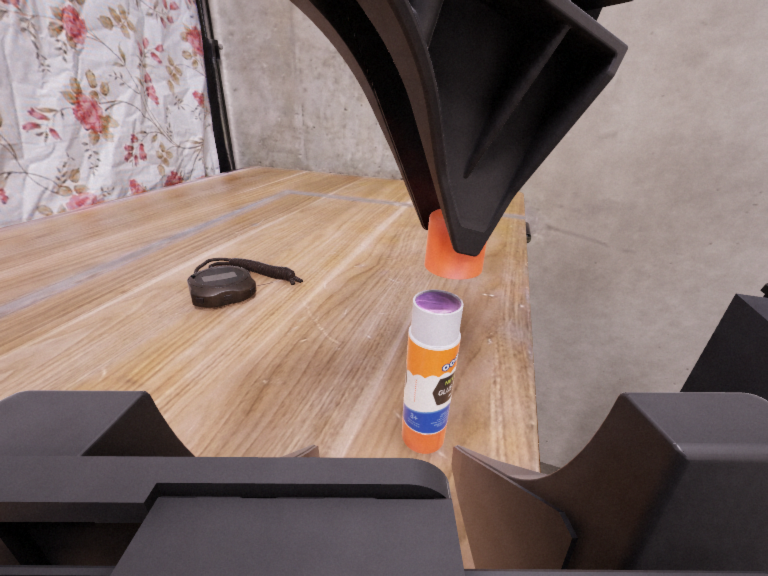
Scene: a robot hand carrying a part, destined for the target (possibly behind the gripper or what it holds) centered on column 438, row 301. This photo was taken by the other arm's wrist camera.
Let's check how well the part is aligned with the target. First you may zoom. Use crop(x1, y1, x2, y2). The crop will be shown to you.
crop(400, 220, 520, 340)
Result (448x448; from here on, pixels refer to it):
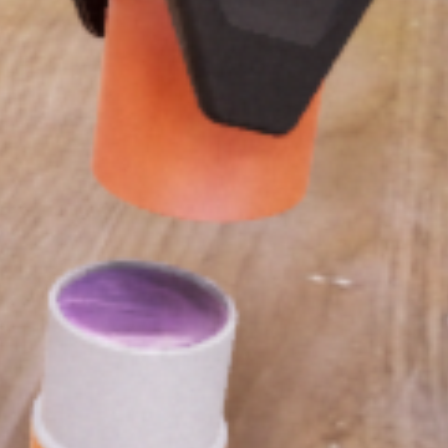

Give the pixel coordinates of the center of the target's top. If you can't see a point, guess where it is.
(142, 302)

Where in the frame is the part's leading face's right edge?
(307, 185)

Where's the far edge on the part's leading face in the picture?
(201, 131)

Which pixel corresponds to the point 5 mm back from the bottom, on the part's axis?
(202, 137)

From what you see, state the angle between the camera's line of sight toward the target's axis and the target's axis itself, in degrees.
60 degrees

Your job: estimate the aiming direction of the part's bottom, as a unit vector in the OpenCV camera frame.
[-0.03, 0.87, 0.49]

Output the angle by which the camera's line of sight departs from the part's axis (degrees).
65 degrees

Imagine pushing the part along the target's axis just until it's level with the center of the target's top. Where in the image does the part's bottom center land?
(182, 294)

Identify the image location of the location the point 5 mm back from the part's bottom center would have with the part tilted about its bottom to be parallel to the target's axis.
(202, 136)

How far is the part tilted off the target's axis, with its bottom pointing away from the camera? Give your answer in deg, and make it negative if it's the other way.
1

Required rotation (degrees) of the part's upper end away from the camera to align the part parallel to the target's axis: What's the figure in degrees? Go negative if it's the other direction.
1

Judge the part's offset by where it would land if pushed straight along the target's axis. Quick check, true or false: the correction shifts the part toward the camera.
True

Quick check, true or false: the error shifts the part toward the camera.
False

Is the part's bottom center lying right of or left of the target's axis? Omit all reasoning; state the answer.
right

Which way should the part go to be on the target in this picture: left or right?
left

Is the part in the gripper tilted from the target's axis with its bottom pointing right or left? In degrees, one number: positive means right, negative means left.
0
